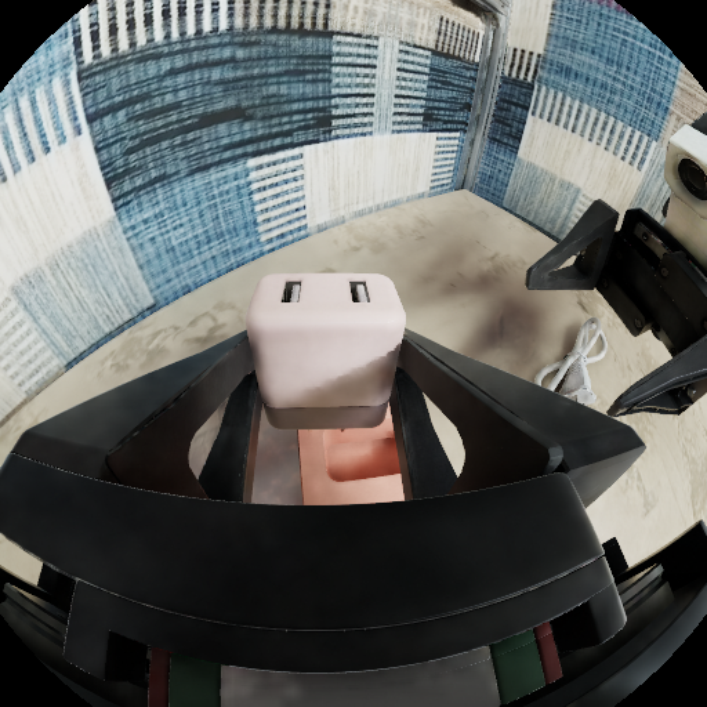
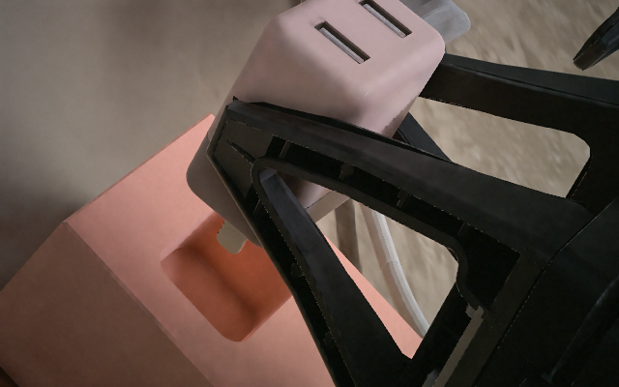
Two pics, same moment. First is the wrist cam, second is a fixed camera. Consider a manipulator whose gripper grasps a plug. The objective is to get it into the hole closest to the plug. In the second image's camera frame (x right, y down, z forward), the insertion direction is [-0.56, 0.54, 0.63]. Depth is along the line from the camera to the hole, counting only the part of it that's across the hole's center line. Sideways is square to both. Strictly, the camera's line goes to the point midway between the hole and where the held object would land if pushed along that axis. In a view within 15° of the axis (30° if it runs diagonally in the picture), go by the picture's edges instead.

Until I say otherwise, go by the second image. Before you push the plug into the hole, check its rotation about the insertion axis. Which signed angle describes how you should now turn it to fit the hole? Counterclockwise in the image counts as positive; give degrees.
+4.1°
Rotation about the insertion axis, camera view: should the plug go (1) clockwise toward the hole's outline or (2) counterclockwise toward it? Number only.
2
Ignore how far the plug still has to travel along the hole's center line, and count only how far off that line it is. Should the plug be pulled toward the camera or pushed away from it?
pushed
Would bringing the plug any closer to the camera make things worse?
Yes
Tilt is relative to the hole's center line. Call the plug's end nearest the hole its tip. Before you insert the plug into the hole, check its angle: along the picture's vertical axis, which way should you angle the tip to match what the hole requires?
Up
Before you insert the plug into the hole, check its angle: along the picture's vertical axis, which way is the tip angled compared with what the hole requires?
Down
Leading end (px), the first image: x=326, y=427
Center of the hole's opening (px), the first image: x=370, y=448
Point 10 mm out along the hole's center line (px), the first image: x=372, y=441
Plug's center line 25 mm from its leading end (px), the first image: x=325, y=385
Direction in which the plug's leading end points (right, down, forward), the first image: [-0.06, 0.75, 0.65]
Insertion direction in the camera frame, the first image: [-0.05, 0.60, 0.80]
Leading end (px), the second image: x=241, y=237
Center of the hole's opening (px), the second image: x=240, y=262
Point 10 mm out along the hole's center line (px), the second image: x=263, y=240
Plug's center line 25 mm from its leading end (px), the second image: x=288, y=157
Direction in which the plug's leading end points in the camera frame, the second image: [-0.42, 0.69, 0.58]
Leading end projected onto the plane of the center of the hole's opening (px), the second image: x=187, y=290
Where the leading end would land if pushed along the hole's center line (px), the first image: x=327, y=446
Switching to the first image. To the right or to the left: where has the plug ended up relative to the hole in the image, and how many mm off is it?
To the left, 20.1 mm
